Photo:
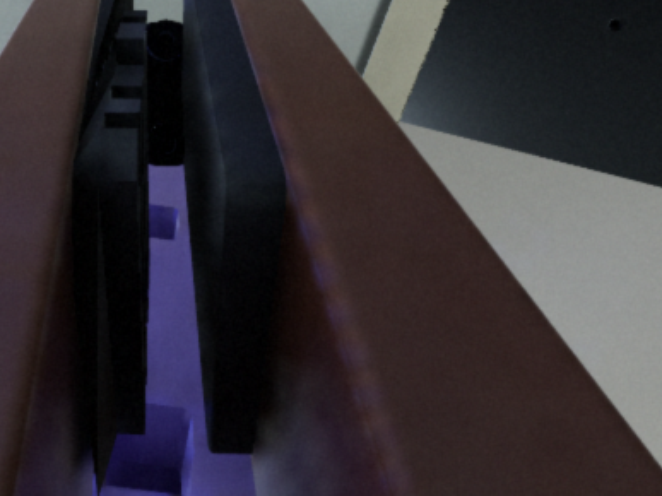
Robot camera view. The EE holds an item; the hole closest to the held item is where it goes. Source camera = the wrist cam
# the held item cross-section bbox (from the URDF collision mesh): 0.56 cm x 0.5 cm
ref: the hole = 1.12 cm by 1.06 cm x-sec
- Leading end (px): (166, 166)
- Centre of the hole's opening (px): (148, 443)
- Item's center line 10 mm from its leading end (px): (165, 80)
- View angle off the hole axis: 38°
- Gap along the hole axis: 34.8 mm
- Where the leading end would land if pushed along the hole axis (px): (131, 400)
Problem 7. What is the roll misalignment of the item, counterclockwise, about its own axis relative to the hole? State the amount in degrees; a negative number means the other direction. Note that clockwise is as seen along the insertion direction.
0
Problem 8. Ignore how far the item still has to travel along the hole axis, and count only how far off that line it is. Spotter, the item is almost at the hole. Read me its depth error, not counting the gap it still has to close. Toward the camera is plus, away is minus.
-5.1 mm
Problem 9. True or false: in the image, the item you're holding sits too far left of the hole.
True
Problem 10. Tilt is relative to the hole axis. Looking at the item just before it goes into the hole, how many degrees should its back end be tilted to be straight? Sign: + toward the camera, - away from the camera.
+25°
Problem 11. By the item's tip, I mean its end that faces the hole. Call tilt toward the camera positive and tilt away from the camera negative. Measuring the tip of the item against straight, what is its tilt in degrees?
+25°
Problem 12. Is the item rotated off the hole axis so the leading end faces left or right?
Right
